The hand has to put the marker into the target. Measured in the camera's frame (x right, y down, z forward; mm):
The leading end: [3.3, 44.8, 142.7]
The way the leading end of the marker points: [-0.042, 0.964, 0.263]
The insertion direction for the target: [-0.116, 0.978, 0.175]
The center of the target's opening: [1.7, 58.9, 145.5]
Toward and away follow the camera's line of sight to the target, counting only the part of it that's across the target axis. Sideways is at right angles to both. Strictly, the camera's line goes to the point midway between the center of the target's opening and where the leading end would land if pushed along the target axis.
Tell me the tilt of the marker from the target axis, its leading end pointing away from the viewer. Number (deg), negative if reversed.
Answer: 5

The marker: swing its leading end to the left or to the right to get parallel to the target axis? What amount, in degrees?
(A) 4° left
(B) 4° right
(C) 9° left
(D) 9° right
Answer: A

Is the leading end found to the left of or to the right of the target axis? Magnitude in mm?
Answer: 0 mm
